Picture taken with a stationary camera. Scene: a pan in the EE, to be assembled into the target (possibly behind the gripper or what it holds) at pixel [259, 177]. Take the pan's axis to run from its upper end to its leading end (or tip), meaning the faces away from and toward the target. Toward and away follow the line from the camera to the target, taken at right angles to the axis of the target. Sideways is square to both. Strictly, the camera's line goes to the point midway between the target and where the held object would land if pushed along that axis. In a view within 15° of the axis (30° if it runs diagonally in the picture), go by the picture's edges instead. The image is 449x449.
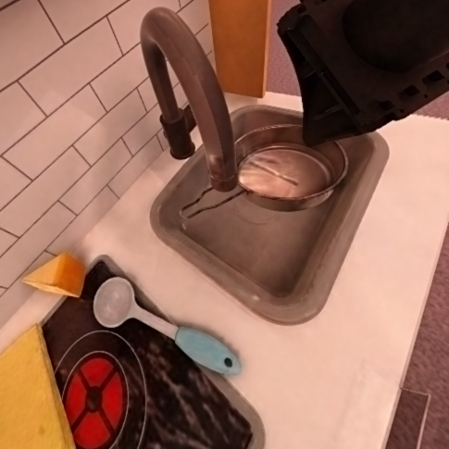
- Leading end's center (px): (279, 176)
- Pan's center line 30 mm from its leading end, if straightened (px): (282, 157)
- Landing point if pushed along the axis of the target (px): (277, 185)

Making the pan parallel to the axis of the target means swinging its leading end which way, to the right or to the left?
Left
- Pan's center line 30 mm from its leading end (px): (280, 156)

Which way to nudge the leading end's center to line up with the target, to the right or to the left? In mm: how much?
Left, 19.2 mm

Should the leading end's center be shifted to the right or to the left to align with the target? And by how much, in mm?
Left, 19.2 mm
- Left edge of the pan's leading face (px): (236, 173)

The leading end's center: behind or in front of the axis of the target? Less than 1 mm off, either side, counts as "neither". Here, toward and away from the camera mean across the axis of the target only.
In front
